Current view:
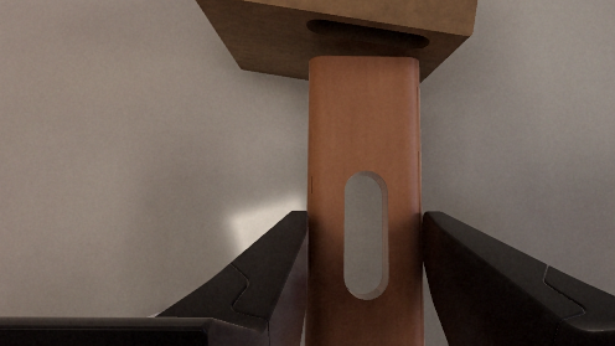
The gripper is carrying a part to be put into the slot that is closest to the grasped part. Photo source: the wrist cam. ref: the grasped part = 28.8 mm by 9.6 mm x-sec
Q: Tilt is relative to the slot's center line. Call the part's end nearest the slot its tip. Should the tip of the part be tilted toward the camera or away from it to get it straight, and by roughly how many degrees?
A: Toward the camera, 6°
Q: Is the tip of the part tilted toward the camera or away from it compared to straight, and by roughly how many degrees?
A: Away from the camera, 6°
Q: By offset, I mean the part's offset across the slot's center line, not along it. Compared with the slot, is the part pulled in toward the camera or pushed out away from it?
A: Pushed out
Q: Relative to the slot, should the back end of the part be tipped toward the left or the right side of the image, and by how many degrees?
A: Toward the left side, 9 degrees
